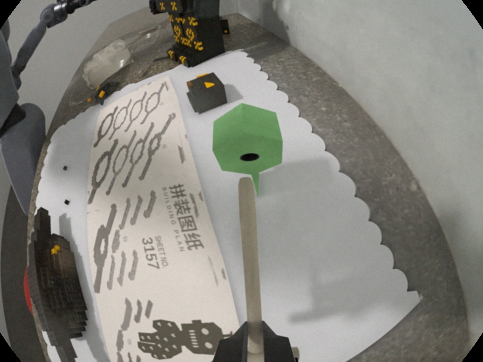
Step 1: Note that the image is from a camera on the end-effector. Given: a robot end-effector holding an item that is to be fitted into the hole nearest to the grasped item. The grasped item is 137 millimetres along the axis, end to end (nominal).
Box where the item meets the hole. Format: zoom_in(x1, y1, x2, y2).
zoom_in(190, 130, 290, 230)
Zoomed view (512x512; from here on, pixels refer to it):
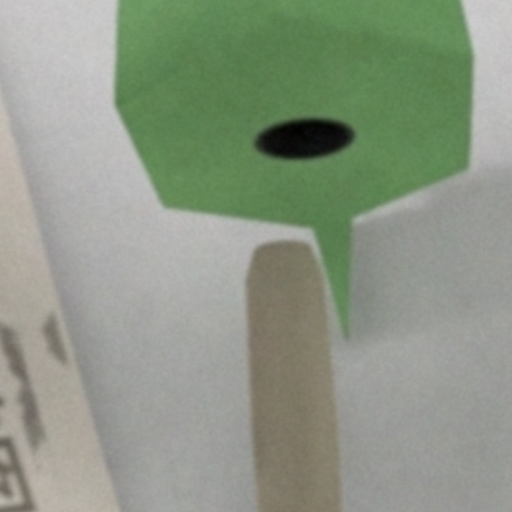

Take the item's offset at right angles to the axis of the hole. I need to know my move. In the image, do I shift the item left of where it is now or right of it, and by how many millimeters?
Right of it, 5 mm

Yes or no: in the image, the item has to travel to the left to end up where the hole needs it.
No

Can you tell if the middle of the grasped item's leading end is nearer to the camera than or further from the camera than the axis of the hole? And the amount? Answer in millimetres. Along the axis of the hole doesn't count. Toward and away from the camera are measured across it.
4 mm further

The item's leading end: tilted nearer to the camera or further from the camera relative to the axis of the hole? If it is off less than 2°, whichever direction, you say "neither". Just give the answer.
neither

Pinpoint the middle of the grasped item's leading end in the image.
(281, 243)

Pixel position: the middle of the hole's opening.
(304, 139)

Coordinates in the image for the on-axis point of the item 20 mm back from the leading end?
(290, 370)

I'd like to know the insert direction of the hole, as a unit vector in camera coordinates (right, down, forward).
[-0.06, -0.89, 0.46]

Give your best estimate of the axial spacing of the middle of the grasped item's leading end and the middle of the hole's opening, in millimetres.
16

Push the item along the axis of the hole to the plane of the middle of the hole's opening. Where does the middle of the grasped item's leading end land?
(275, 155)
